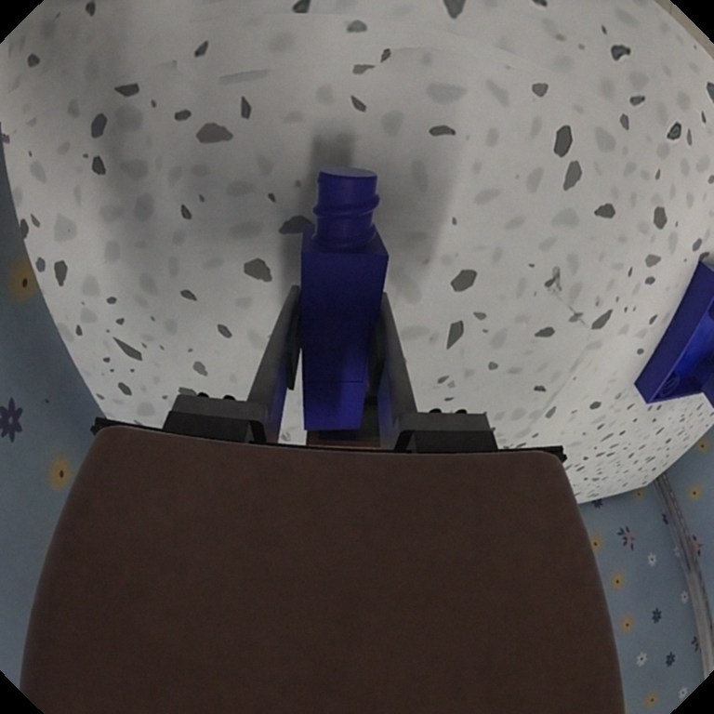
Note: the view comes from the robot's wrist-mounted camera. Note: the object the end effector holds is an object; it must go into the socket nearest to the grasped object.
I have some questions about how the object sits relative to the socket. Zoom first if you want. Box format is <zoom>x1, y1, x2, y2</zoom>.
<zoom>180, 260, 450, 530</zoom>
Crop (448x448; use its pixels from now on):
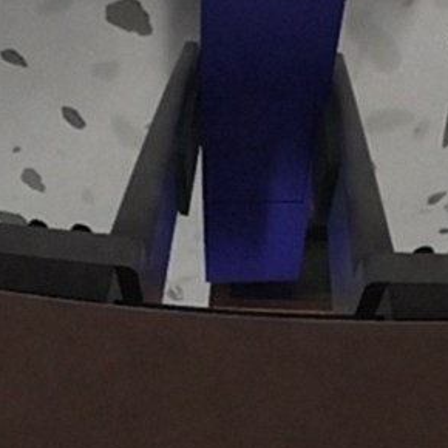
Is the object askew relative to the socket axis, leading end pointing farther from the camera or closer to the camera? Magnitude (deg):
0°
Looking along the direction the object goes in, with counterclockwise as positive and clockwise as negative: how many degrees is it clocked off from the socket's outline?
5°
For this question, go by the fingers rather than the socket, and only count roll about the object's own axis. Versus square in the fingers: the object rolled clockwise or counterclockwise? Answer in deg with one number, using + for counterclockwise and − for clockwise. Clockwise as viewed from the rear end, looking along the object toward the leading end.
6
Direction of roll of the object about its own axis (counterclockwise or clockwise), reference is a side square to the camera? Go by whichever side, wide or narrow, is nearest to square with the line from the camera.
Counterclockwise
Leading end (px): (249, 246)
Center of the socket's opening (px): (290, 252)
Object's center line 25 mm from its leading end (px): (252, 195)
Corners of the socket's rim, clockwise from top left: (244, 214), (334, 218), (341, 293), (240, 289)
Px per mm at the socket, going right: 2.9
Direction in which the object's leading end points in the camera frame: [-0.10, 0.74, 0.67]
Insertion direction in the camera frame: [-0.09, 0.74, 0.67]
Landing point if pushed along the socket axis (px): (249, 249)
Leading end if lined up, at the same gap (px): (291, 248)
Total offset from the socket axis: 14.4 mm
